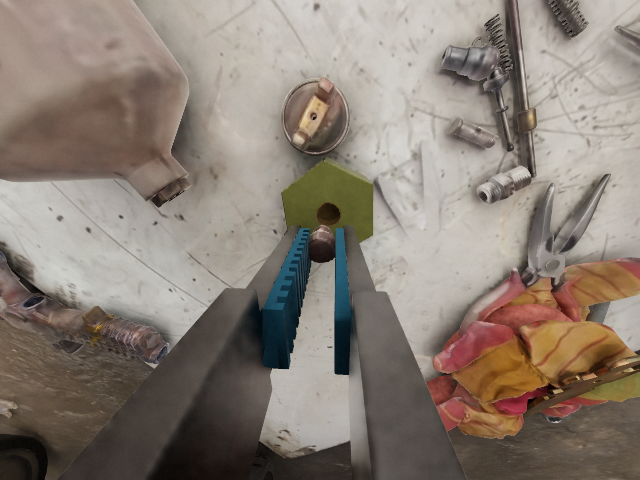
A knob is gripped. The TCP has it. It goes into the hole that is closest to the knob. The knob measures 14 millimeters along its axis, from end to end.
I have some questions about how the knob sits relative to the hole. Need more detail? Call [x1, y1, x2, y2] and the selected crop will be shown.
[290, 170, 390, 270]
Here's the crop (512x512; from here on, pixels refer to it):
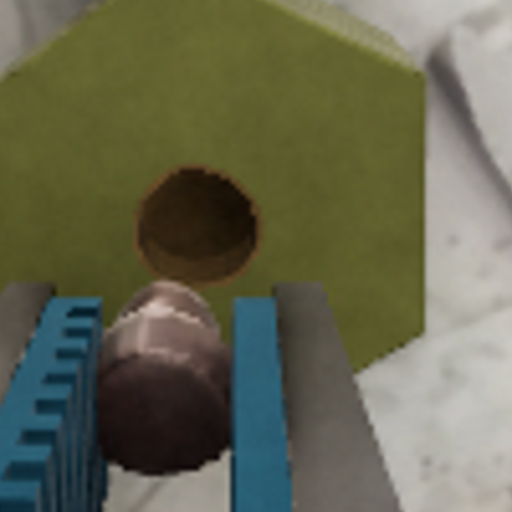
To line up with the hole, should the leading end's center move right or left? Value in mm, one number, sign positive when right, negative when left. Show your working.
Leading end at [167, 318], hole at [196, 228]
Gap along the axis ≈ 29.9 mm
Pushed straight in, it lands at [183, 212]
Its miss has a component of 15.3 px left
Scale that way ≈ 9.39 px/mm
Offset = 15.3 / 9.39 = 1.6 mm
=> 1.6
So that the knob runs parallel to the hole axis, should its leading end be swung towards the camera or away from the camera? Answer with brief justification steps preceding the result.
Leading end at [167, 318]
10 mm back along its center line: [161, 387]
If it were straight, that would be at [160, 369]
The difference has a component of 18.2 px away from the camera
At about 12.16 px/mm, that's 18.2 / 12.16 = 1.5 mm
Its tail end leans asin(1.5 / 10) = 9° that way, so its leading end points towards the camera
=> away
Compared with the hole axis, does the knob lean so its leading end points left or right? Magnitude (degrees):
left, 1 degree
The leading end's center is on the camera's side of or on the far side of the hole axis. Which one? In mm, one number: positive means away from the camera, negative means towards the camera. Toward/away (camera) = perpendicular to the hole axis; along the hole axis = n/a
-1.6
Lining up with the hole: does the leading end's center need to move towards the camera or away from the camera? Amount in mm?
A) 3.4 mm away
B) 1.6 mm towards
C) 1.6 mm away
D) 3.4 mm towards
C
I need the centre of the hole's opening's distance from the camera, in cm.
12.1 cm
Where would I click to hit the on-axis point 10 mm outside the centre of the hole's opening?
[193, 259]
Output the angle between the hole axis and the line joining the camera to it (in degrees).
18 degrees
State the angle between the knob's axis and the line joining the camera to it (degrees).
31 degrees
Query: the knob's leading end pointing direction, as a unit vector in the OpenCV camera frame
[0.06, -0.54, 0.84]
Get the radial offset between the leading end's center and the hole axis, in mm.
2.3 mm
